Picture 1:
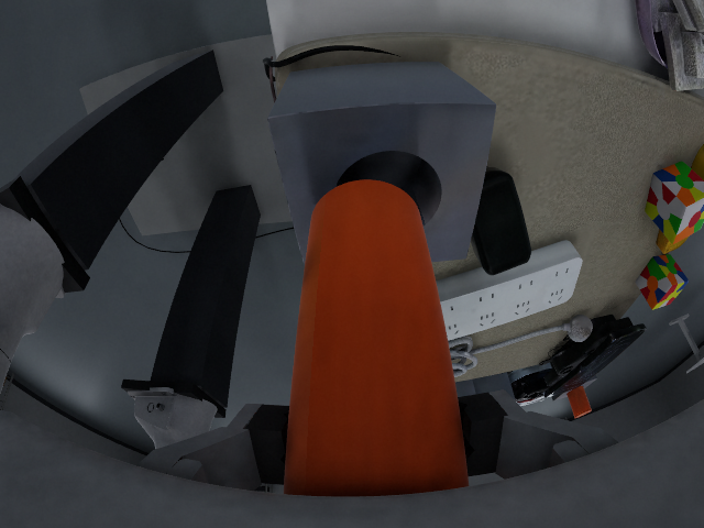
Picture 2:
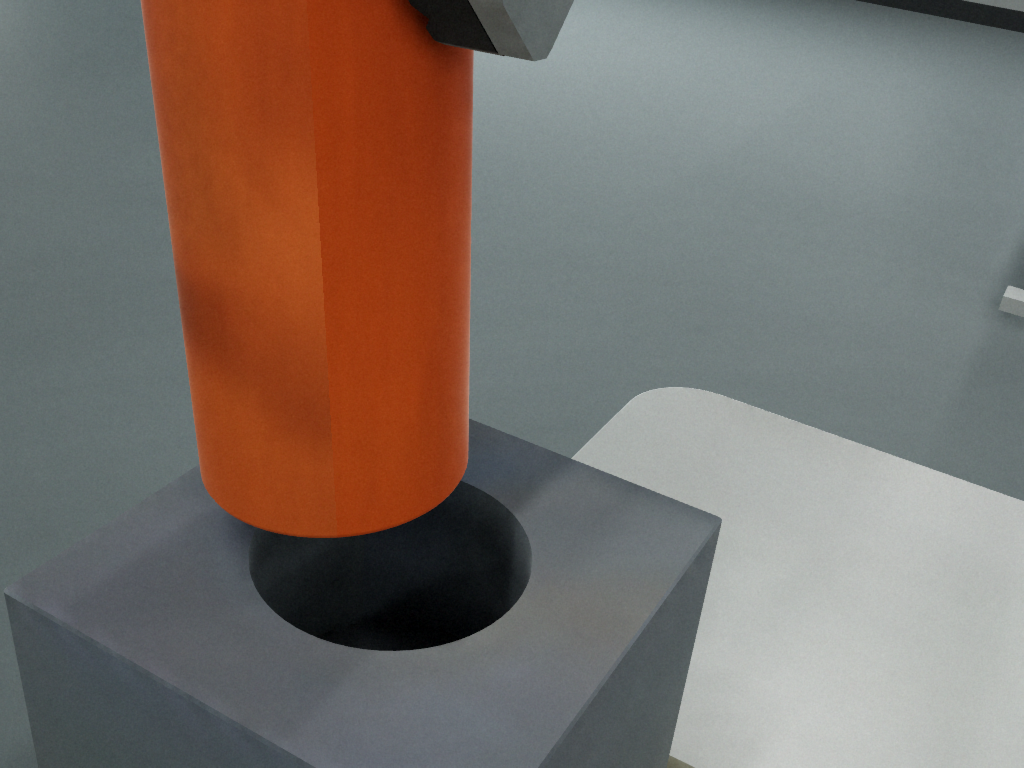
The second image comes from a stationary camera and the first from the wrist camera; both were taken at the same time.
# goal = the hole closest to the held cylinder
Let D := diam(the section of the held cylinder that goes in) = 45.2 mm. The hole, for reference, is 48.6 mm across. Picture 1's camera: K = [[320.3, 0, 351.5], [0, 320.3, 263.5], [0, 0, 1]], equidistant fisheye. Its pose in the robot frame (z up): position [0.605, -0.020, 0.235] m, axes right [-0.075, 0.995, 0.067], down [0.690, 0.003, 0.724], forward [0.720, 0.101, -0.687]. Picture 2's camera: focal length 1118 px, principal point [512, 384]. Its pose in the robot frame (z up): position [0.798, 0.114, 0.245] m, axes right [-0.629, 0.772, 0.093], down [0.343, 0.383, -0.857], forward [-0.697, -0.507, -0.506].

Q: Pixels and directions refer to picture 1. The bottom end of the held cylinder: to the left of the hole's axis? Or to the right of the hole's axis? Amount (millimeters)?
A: Left, 12 mm

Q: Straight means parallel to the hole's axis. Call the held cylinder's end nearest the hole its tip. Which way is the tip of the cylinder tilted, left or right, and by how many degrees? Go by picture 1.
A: Right, 3.8 degrees

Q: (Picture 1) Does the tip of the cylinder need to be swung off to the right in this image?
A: No.
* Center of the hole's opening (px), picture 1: [388, 199]
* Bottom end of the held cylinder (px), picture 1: [365, 225]
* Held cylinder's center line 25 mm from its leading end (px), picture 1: [368, 270]
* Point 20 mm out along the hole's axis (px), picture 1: [396, 228]
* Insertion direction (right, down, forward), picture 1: [-0.07, -0.72, 0.69]
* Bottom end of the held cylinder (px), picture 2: [336, 459]
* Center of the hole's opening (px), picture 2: [392, 551]
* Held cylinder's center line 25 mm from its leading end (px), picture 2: [329, 329]
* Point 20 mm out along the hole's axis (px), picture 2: [397, 457]
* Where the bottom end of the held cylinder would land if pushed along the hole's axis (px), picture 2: [335, 528]
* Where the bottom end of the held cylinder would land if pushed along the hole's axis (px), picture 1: [362, 203]
